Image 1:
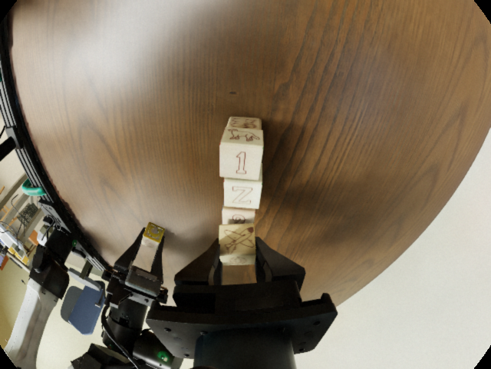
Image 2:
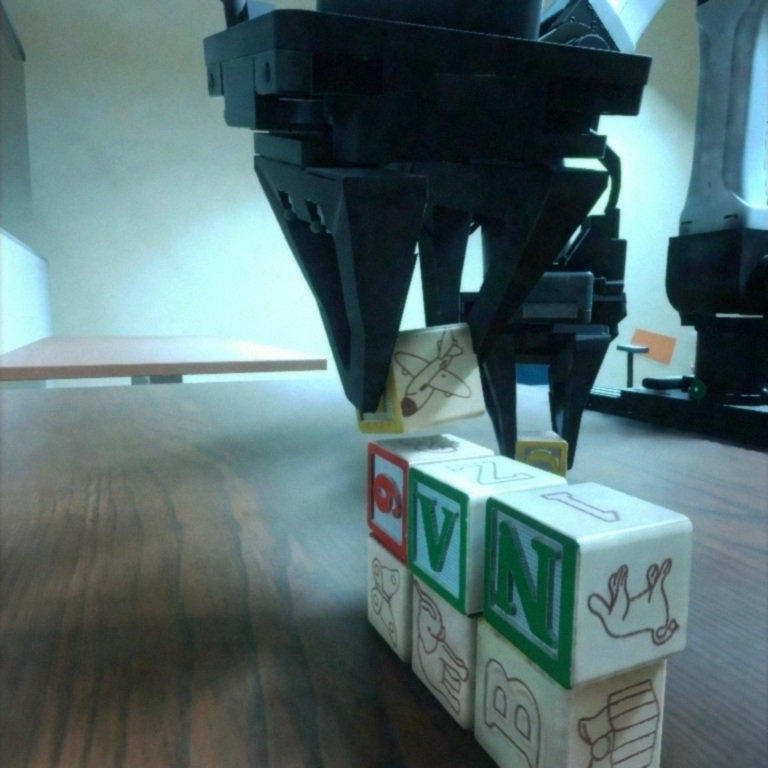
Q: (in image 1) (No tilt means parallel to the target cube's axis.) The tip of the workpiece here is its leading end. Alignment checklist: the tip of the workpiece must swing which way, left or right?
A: right
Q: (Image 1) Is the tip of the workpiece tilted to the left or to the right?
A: The tip is tilted to the left.
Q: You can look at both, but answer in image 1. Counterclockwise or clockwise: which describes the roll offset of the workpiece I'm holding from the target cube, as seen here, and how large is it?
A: Counterclockwise, 4°.
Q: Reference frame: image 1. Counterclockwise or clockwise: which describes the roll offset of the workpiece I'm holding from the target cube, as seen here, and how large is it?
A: Counterclockwise, 4°.
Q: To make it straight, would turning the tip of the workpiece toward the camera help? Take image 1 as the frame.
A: No
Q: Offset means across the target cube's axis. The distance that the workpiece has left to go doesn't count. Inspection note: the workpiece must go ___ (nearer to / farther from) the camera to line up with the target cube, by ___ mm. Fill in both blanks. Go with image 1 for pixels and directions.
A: Nearer to, 6.2 mm
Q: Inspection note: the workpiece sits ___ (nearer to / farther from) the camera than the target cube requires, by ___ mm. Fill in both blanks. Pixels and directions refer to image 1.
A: Farther from, 6.2 mm
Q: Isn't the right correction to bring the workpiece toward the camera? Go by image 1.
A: Yes
